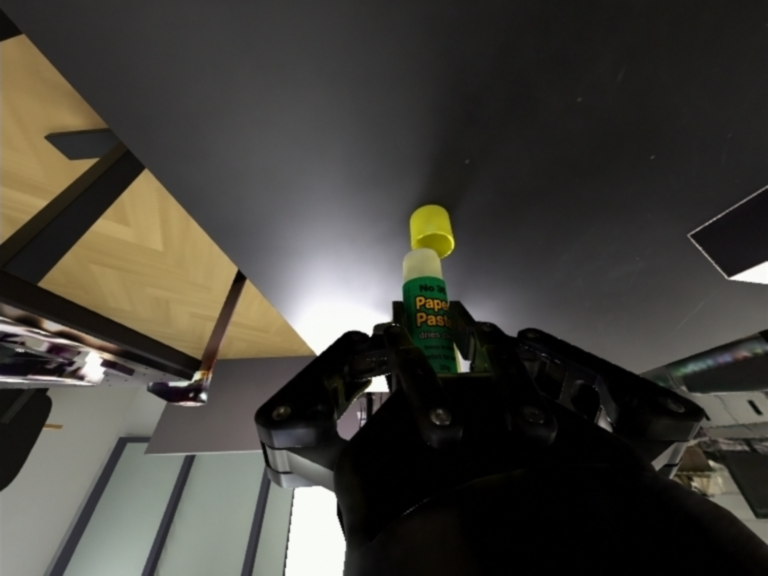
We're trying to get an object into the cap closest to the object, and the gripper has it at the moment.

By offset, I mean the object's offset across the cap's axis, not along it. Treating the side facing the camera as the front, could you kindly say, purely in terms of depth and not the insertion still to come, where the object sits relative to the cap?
Behind it
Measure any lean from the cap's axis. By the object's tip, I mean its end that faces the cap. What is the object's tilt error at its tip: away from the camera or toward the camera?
The tip is off by 7° toward the camera.
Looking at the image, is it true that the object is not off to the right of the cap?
Yes
